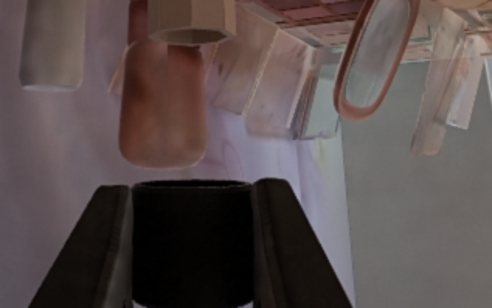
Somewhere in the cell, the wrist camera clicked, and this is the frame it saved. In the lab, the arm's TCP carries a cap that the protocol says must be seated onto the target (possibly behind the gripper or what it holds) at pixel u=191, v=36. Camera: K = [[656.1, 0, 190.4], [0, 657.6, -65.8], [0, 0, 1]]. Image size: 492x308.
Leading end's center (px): (192, 183)
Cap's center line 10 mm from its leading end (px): (193, 252)
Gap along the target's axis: 24 mm
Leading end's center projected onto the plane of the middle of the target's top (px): (191, 35)
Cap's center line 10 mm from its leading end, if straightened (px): (193, 253)
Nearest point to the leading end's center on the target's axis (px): (192, 183)
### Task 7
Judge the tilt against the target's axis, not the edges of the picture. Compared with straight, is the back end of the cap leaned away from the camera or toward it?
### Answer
Away from the camera
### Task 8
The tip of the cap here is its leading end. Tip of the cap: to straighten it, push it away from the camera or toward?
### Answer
Away
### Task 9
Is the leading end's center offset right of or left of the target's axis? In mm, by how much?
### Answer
0 mm
